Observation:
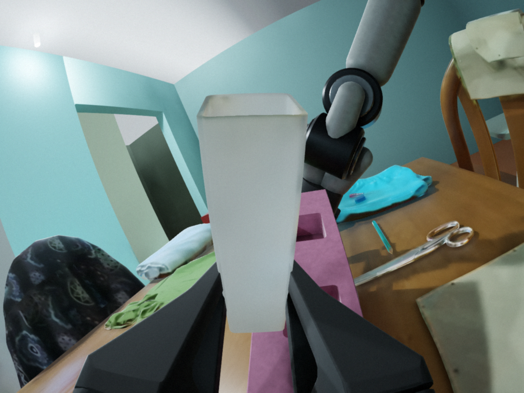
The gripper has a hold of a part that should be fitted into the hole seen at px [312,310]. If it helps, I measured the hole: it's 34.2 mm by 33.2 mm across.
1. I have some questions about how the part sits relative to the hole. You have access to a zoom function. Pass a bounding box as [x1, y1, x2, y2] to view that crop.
[80, 133, 340, 393]
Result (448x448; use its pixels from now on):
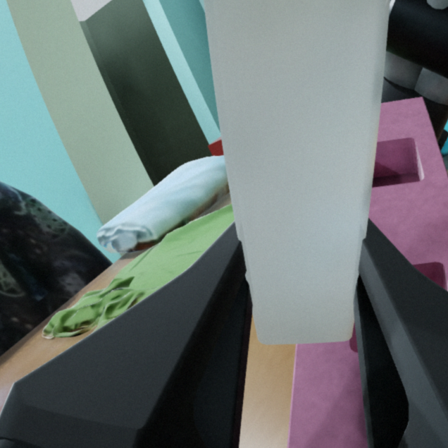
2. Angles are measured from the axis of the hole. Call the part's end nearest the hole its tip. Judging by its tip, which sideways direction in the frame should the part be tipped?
Right
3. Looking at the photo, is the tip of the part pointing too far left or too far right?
It's pointing too far left.
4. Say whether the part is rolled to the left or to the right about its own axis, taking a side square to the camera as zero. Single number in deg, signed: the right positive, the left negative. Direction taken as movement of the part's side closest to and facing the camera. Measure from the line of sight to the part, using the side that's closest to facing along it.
2
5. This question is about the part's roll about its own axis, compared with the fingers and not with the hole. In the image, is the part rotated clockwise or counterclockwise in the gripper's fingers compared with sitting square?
counterclockwise
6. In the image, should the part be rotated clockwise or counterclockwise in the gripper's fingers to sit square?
clockwise
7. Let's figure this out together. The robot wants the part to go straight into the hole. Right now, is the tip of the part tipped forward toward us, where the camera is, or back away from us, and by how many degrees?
Back away from us, 6 degrees.
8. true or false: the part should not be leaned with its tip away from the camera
true
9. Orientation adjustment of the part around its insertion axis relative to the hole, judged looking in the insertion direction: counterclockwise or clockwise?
clockwise
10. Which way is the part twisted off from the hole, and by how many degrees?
Counterclockwise, 7°
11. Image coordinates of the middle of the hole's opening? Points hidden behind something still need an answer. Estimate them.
[400, 305]
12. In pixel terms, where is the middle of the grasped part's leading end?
[302, 305]
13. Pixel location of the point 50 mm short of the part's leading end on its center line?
[298, 187]
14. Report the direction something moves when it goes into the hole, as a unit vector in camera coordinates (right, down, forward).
[0.20, 0.85, 0.48]
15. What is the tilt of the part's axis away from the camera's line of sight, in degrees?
32°
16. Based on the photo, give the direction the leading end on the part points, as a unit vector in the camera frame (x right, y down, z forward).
[0.00, 0.83, 0.56]
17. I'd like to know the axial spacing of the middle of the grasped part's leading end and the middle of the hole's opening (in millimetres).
11.6 mm
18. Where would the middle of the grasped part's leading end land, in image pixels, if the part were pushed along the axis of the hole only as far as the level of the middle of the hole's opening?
[310, 325]
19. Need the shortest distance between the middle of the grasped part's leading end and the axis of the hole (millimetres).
29.6 mm
